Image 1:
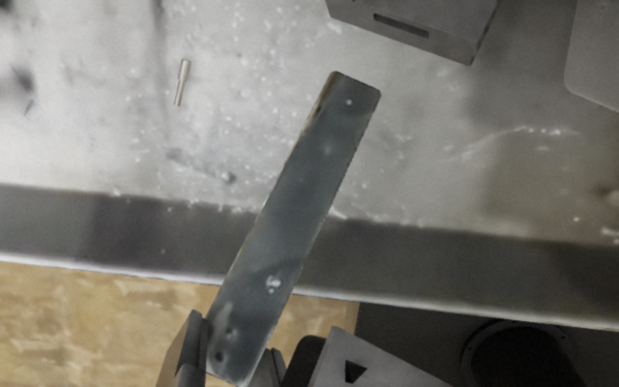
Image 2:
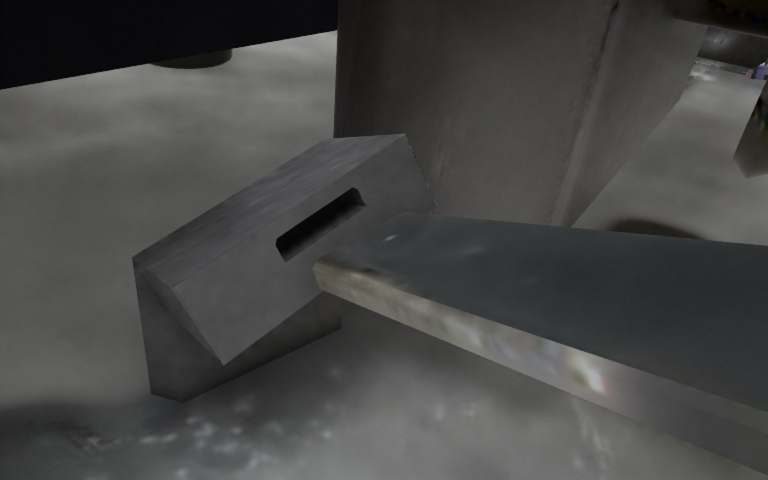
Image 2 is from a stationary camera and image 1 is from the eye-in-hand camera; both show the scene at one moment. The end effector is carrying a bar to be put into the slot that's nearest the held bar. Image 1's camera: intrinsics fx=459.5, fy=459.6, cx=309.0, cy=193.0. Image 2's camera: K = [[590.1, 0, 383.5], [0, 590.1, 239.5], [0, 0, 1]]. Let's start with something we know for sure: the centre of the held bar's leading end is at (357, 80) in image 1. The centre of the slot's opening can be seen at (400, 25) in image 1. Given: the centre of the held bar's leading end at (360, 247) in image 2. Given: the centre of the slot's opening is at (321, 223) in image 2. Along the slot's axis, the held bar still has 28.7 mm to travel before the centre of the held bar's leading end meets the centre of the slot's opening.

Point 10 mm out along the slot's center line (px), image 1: (390, 47)
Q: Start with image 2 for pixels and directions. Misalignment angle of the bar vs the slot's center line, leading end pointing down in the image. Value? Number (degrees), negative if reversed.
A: 1
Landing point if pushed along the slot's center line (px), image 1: (387, 19)
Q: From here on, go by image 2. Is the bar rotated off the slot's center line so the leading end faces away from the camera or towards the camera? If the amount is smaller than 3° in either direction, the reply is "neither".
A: neither
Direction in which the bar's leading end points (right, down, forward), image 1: [0.43, -0.90, 0.07]
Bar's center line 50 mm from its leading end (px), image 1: (304, 190)
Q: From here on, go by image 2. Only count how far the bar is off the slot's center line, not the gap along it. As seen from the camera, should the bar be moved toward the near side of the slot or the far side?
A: far
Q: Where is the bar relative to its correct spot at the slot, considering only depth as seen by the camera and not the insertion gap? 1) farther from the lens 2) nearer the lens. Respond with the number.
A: 2
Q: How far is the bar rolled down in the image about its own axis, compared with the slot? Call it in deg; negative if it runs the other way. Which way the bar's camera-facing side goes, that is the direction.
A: -7
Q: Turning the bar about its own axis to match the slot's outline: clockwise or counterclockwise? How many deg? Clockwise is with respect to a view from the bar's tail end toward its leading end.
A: Counterclockwise, 7°
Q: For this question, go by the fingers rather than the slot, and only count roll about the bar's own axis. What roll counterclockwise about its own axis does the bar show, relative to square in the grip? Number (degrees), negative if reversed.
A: 24
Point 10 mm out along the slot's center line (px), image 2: (341, 227)
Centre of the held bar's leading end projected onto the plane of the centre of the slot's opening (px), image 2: (298, 232)
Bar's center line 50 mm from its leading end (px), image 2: (570, 292)
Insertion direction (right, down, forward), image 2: [-0.53, -0.11, 0.84]
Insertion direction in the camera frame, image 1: [0.44, -0.90, 0.05]
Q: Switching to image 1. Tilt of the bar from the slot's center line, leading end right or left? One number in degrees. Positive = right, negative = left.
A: -1
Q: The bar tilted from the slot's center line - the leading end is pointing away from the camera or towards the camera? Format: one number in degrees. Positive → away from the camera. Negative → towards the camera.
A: 1
